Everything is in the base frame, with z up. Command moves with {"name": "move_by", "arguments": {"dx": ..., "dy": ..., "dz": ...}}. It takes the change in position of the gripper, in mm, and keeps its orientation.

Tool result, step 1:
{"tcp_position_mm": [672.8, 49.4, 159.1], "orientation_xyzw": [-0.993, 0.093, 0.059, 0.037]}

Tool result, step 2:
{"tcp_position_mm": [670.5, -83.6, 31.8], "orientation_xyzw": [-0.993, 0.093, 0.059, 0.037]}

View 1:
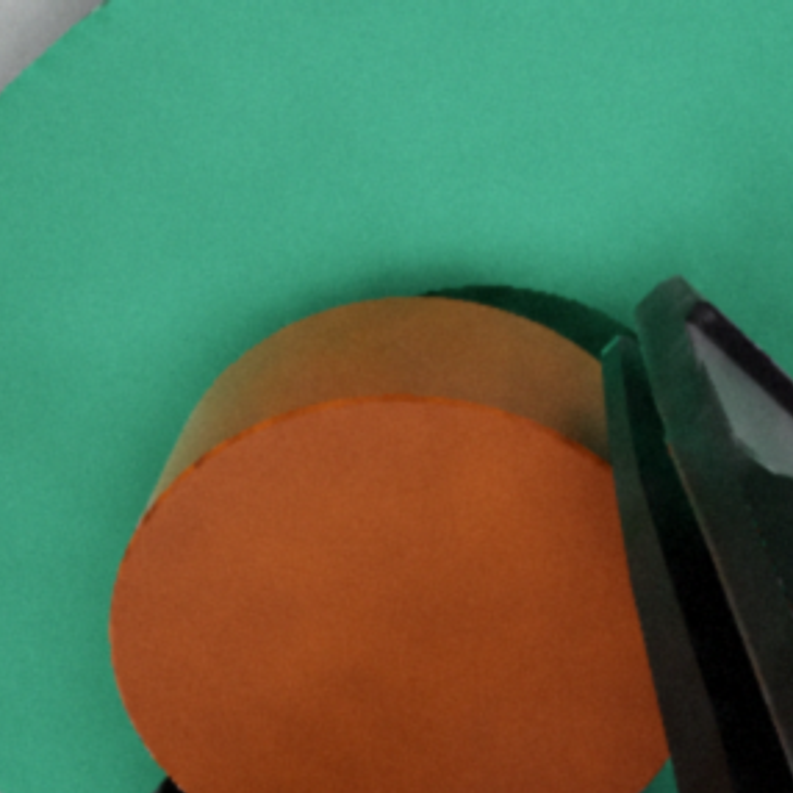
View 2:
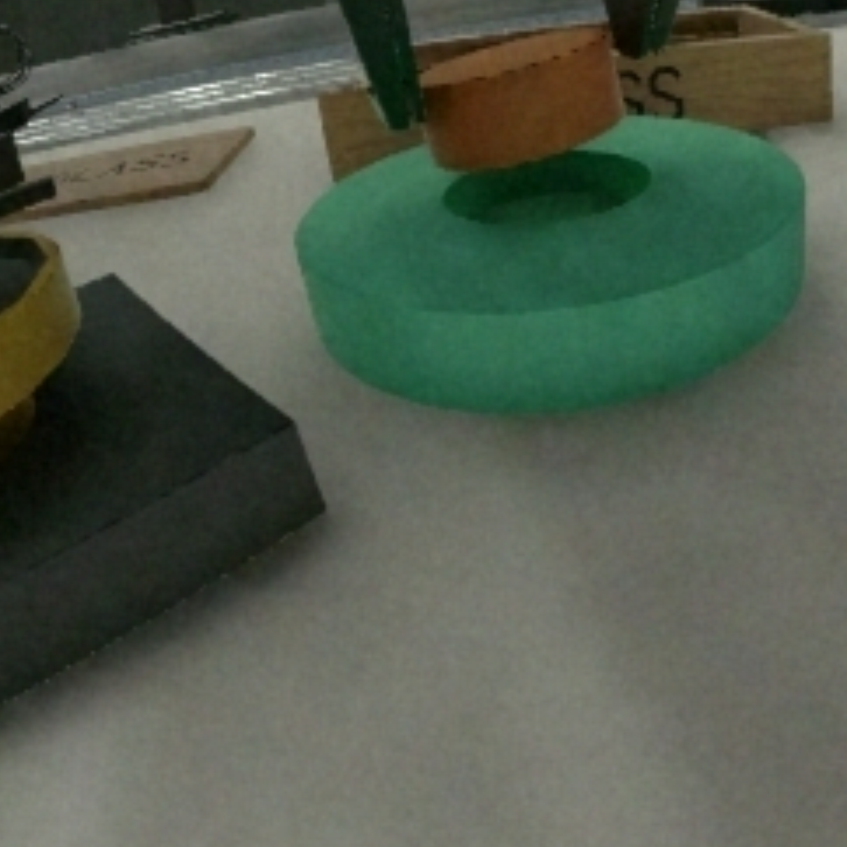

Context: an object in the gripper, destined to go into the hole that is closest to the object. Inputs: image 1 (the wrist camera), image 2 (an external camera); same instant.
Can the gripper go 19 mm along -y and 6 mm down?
{"name": "move_by", "arguments": {"dx": 0.0, "dy": -19.0, "dz": -6.0}}
